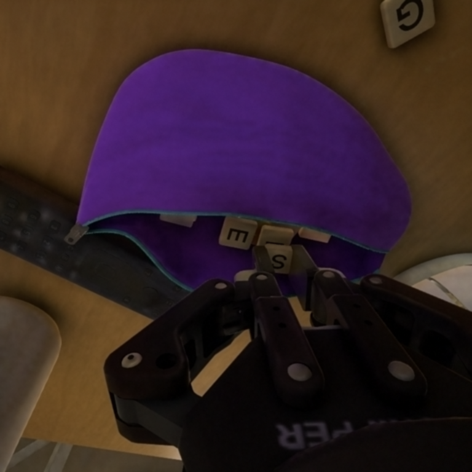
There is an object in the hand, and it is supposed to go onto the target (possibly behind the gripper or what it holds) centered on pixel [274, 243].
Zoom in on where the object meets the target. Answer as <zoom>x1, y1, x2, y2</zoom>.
<zoom>220, 200, 320, 300</zoom>
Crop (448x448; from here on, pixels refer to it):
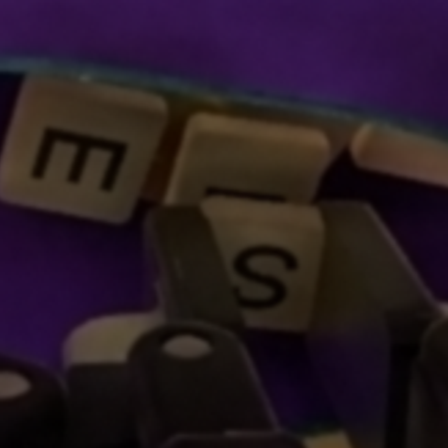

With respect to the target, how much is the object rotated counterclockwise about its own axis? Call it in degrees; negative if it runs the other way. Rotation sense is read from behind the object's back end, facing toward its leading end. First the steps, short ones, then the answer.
Across its leading end, its midline runs from [186, 245] to [323, 261]
Matched to the target, that would run from [186, 245] to [323, 261]
So it's rolled about 0°
=> 0

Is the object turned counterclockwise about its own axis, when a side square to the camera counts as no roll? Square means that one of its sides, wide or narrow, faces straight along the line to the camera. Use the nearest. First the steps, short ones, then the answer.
Across its leading end, its midline runs from [186, 245] to [323, 261]
Square to the camera, that would run from [185, 268] to [326, 238]
So it's rolled about 25° clockwise
=> No

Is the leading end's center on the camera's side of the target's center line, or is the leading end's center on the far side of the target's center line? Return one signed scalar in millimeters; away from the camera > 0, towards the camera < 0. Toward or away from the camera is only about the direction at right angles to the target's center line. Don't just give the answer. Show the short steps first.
Leading end at [255, 253], target at [245, 197]
Gap along the axis ≈ 5.3 mm
Pushed straight on, it lands at [249, 228]
Its miss has a component of 31.7 px away from the camera
Scale that way ≈ 5.8 px/mm
Offset = 31.7 / 5.8 = 5.5 mm
=> +5.5

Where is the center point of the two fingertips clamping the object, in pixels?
[251, 271]

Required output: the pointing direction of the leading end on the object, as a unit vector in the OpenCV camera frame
[-0.04, -0.63, 0.78]

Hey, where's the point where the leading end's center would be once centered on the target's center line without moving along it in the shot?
[251, 221]
